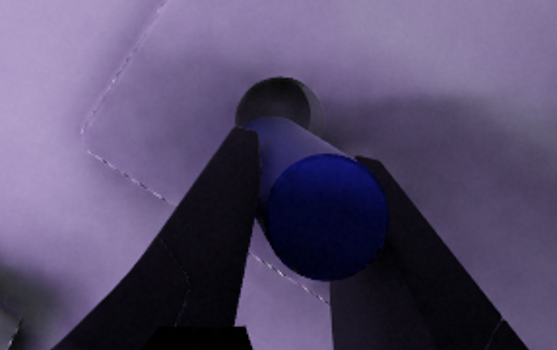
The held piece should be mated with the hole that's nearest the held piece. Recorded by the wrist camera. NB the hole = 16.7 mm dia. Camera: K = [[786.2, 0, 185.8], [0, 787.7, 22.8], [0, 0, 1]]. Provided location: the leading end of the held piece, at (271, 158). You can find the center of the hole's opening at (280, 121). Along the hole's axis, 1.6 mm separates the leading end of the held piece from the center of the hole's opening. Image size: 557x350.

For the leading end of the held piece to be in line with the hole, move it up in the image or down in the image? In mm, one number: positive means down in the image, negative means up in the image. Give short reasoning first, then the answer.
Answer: Leading end at (271, 158), hole at (280, 121)
Gap along the axis ≈ 1.6 mm
Pushed straight in, it lands at (269, 157)
Its miss has a component of 35.5 px down in the image
Scale that way ≈ 5.28 px/mm
Offset = 35.5 / 5.28 = 6.7 mm
Answer: -6.7
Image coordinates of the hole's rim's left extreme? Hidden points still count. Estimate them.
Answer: (235, 121)
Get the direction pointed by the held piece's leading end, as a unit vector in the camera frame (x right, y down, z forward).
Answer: [-0.04, 0.02, 1.00]
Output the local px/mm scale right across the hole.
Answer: 5.2
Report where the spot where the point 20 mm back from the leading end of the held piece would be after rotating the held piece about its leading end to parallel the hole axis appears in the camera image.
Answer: (287, 177)
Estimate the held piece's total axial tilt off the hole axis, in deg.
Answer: 1
